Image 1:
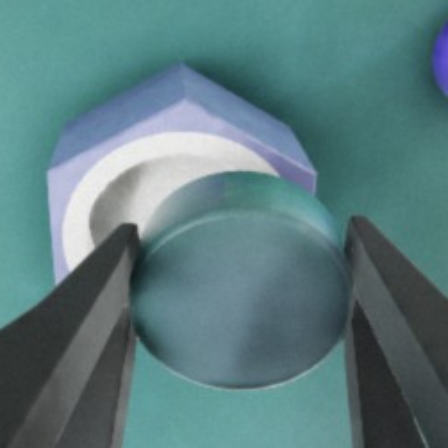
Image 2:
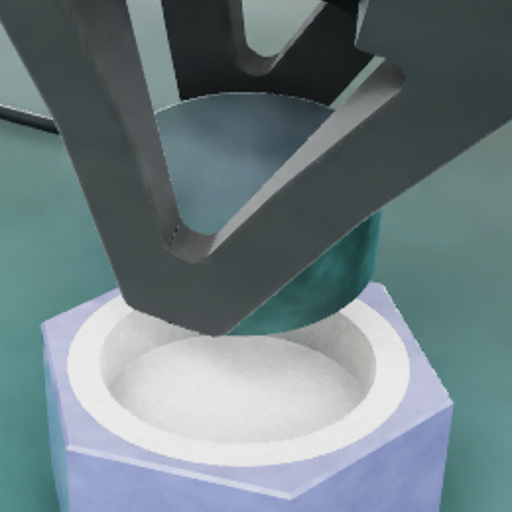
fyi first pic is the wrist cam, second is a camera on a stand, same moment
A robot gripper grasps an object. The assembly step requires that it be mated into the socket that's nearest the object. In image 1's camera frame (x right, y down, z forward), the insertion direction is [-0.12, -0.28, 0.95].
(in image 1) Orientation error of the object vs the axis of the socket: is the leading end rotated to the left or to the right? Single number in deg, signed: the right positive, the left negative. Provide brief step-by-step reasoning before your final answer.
Leading end at (240, 262)
10 mm back along its center line: (240, 293)
If it were straight, that would be at (247, 292)
The difference has a component of 7.1 px to the left
At about 5.77 px/mm, that's 7.1 / 5.77 = 1.2 mm
Its tail end leans asin(1.2 / 10) = 7° that way, so its leading end points to the right
Answer: 7

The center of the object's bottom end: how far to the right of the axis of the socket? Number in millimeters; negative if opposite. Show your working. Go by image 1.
Leading end at (240, 262), socket at (182, 243)
Gap along the axis ≈ 11.7 mm
Pushed straight in, it lands at (233, 232)
Its miss has a component of 52.1 px to the right
Scale that way ≈ 4.93 px/mm
Offset = 52.1 / 4.93 = 10.6 mm
Answer: 10.6

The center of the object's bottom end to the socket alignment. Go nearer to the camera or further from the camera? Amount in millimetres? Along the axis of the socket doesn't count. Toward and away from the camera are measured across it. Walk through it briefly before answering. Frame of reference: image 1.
Image 1: leading end at (240, 262), socket at (182, 243)
Image 2: leading end at (242, 250), socket at (236, 358)
Let g be the gap along the axis, d the offset away from image 1's camera, and s the offset to the right in image 1
s ≈ 10.6 mm
In image 1 it looks 4.6 mm out along the axis: 0.5 g + 0.86 d - 0.07 s = 4.6
In image 2 it looks 15.7 mm out along the axis: 0.82 g - 0.06 d + 0.57 s = 15.7
Solving: g = 11.7 mm, d = -0.6 mm
Answer: 0.6 mm further
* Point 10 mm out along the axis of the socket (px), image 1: (184, 269)
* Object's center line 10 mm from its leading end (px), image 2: (242, 194)
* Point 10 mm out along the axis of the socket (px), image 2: (237, 299)
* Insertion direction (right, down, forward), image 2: [0.05, 0.82, 0.57]
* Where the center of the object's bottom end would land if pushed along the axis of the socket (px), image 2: (240, 317)
